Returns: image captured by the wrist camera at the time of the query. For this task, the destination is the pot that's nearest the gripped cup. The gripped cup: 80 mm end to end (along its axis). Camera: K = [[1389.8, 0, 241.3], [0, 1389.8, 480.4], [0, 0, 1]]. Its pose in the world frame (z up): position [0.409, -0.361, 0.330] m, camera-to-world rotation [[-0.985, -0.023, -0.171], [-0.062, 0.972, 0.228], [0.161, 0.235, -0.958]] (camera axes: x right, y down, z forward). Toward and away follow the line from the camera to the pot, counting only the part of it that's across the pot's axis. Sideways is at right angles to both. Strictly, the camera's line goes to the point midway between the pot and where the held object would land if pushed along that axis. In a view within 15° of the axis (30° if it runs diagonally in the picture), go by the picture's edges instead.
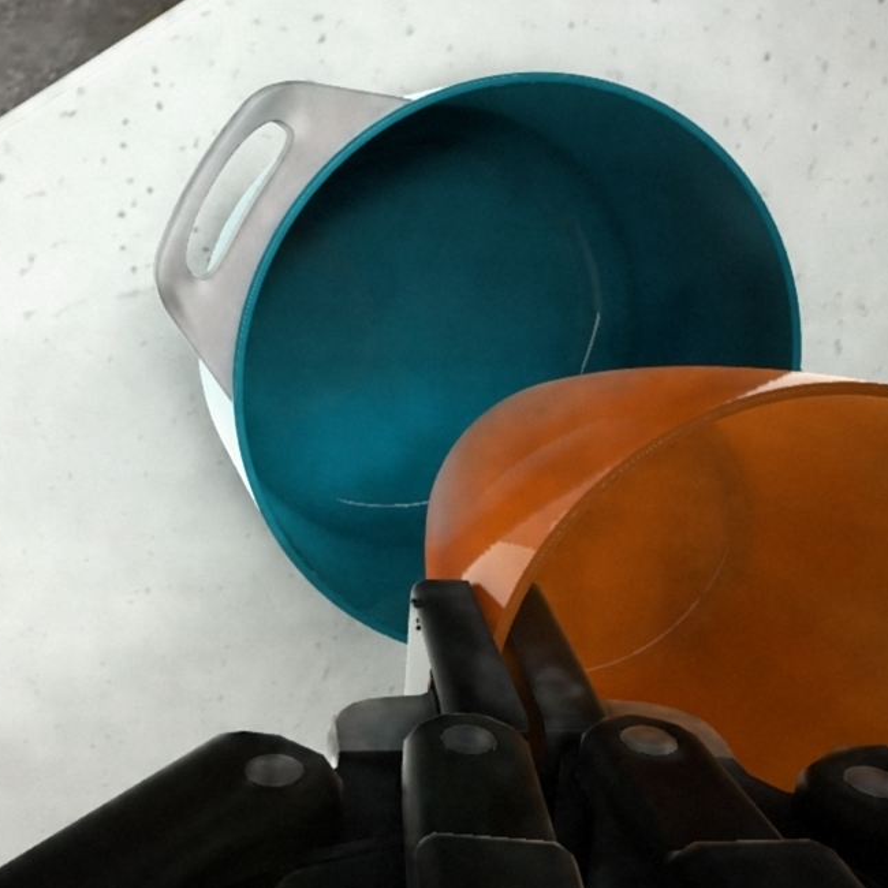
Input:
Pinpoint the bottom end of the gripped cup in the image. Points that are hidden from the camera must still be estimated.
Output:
[565, 519]
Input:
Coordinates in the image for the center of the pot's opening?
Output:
[527, 381]
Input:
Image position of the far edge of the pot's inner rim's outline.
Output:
[747, 510]
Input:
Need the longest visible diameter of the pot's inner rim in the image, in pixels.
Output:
581
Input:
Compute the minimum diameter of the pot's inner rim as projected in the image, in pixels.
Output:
533
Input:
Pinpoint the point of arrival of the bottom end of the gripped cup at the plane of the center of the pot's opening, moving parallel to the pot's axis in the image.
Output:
[500, 474]
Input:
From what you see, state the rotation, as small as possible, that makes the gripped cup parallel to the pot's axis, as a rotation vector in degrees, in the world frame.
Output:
[1, -2, 0]
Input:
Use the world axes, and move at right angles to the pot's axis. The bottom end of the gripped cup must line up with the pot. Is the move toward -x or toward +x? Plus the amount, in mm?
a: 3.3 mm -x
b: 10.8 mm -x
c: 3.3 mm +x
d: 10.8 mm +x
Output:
a
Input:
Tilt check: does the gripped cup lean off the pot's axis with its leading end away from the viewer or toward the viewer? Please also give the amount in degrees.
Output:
1° away
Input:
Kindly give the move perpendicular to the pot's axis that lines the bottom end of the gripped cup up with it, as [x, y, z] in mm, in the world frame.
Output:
[-3.3, -18.4, 0.0]
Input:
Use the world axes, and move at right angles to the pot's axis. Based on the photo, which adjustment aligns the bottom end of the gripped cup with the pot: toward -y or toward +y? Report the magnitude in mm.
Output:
18.4 mm -y
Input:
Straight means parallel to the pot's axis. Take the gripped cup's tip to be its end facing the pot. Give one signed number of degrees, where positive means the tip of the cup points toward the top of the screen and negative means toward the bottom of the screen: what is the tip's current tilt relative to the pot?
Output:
2
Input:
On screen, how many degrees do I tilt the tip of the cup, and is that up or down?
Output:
2°, down
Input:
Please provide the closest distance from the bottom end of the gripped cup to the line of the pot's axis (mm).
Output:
18.7
